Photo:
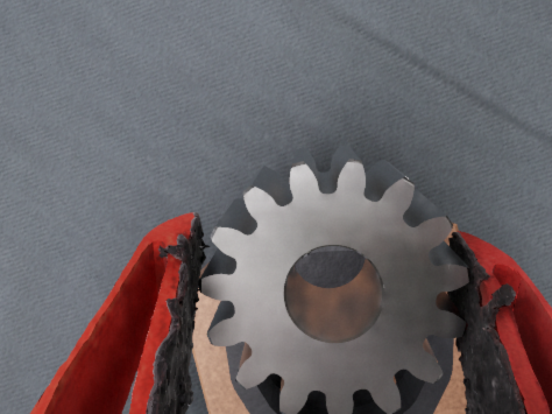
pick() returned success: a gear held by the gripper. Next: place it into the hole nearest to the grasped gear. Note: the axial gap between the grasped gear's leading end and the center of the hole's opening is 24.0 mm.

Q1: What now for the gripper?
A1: Tilt the gear's back end 5.4° toward the top of the picture, pivoting on its leading end. Move the gear 4.0 mm right and 26.1 mm toward the bottom of the picture. Then slide it straight in.
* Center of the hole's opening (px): [339, 343]
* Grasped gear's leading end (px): [328, 250]
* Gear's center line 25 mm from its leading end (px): [333, 292]
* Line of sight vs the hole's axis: 18.5°
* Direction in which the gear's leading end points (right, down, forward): [0.06, -0.06, 1.00]
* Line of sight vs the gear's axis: 15.1°
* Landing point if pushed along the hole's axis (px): [322, 233]
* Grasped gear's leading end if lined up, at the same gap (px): [348, 383]
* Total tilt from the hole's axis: 5.6°
